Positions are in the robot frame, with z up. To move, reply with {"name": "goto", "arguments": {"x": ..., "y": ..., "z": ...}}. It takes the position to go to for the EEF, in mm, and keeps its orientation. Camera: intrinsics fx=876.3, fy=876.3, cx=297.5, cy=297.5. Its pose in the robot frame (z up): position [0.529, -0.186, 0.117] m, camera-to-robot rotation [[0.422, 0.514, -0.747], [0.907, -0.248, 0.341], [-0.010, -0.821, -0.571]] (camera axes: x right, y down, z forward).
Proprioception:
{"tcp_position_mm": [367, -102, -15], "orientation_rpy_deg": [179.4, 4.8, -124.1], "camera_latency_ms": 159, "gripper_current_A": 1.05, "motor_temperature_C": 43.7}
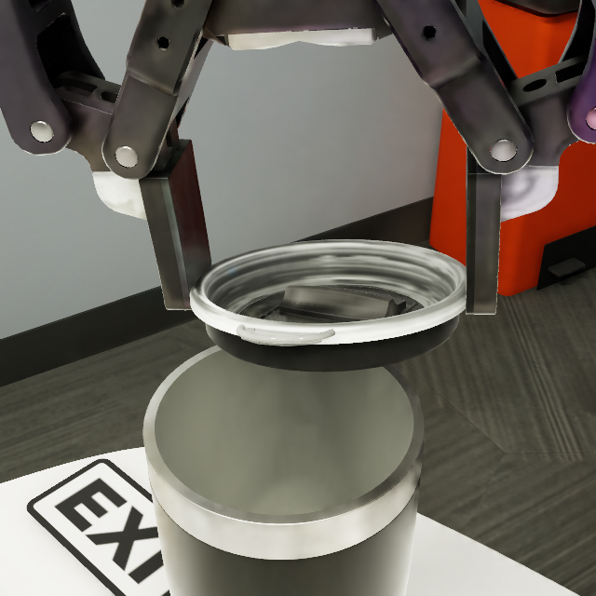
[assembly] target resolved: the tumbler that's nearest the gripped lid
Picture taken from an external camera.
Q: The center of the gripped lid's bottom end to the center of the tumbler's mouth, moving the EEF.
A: {"name": "goto", "arguments": {"x": 376, "y": -120, "z": -33}}
